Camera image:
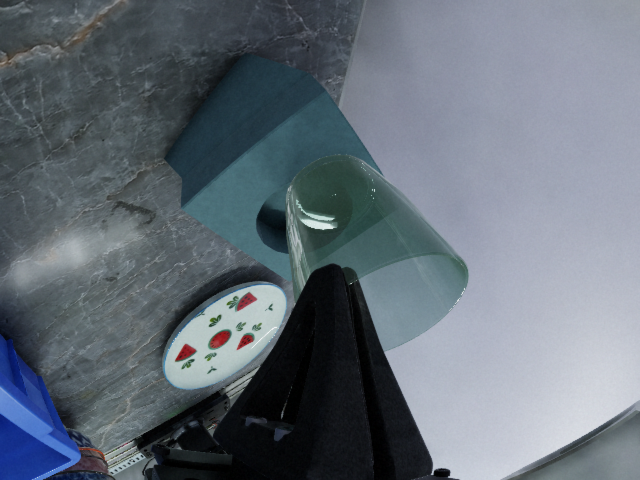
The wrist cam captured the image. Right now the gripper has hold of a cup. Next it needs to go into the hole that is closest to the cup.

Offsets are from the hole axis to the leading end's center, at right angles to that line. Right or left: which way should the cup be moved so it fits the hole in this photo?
left
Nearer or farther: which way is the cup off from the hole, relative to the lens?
Nearer
